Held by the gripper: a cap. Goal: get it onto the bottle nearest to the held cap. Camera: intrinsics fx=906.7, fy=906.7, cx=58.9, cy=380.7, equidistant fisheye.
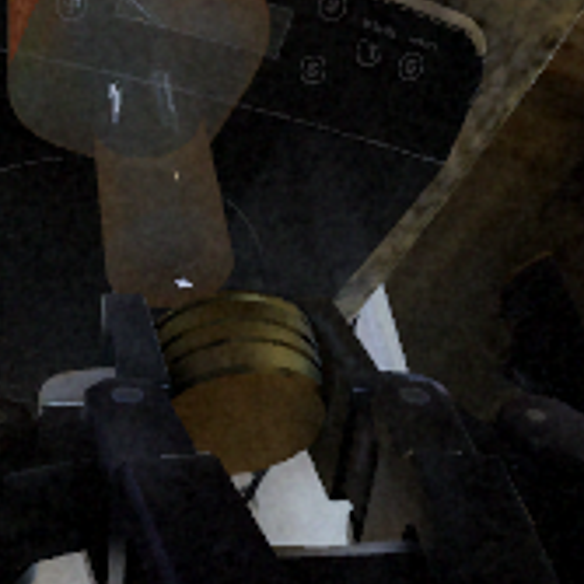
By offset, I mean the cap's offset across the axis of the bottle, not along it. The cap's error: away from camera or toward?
Toward the camera.
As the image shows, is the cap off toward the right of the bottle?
Yes
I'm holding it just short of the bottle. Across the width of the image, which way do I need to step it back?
To the left.
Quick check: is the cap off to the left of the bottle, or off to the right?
It's off to the right.
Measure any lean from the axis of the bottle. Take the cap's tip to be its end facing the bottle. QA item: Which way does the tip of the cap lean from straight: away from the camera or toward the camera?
The tip leans 5.9° away from the camera.
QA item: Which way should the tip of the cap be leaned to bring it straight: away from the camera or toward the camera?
The tip should be leaned 5.9° toward the camera.
